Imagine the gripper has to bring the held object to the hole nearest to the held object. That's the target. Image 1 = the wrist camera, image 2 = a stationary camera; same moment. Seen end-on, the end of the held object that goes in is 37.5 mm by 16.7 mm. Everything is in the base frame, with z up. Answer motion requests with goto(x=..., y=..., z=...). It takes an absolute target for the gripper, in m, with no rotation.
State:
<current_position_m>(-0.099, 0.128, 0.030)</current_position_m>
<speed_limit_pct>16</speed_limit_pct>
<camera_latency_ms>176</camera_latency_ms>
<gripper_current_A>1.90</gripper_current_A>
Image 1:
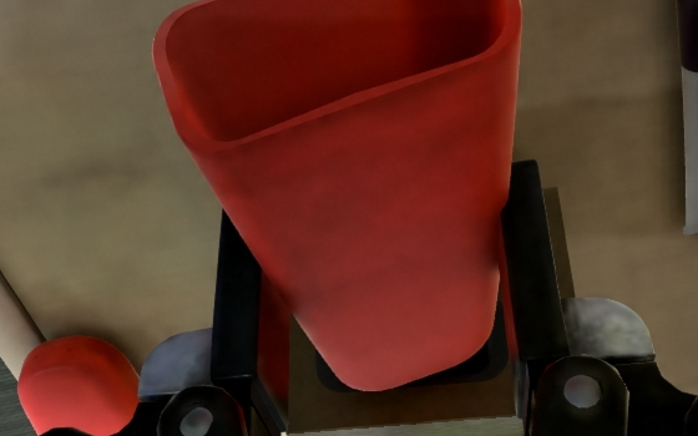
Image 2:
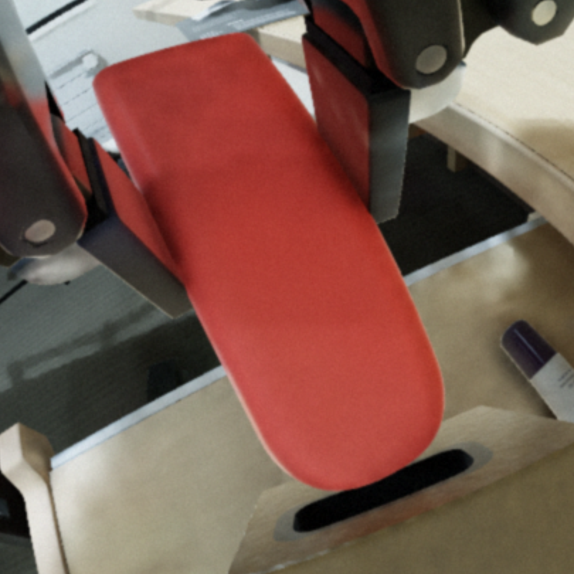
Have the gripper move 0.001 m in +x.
goto(x=-0.098, y=0.128, z=0.030)
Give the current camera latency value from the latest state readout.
176 ms
